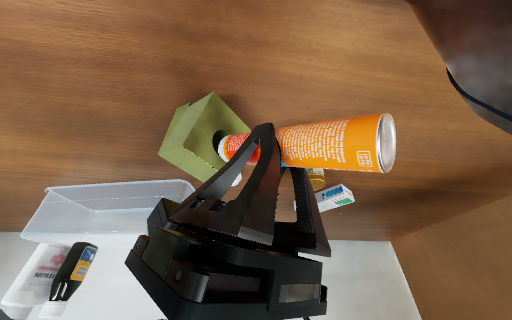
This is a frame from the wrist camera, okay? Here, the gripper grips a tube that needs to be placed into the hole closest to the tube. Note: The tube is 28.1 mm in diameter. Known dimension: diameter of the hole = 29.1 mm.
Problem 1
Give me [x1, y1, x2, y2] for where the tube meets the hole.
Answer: [190, 40, 360, 210]
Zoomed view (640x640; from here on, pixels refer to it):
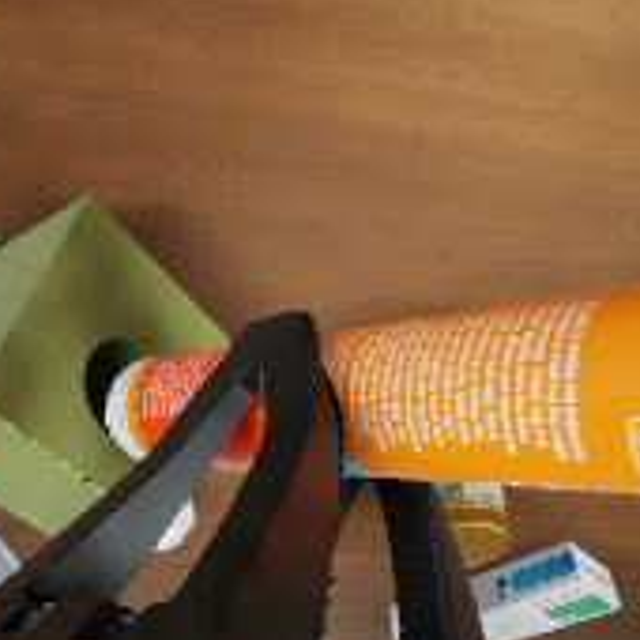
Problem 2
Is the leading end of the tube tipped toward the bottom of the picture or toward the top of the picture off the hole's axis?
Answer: up
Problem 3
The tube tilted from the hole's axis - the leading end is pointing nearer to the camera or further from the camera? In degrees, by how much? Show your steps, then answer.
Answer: If it were straight, the tube would be seen about 43° from end-on
It's seen about 33° from end-on
Its back end leans 43 - 33 = 10° nearer to the camera, so its leading end points further from the camera
=> further, 10°
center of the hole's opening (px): (128, 390)
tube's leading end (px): (151, 411)
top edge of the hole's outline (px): (113, 337)
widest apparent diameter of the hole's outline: 108 px
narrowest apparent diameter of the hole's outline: 81 px
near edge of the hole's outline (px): (86, 400)
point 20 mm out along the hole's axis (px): (179, 376)
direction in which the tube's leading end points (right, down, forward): [-0.66, -0.02, 0.75]
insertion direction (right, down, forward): [-0.75, 0.12, 0.65]
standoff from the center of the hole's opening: 7.1 mm
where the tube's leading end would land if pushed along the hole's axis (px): (134, 415)
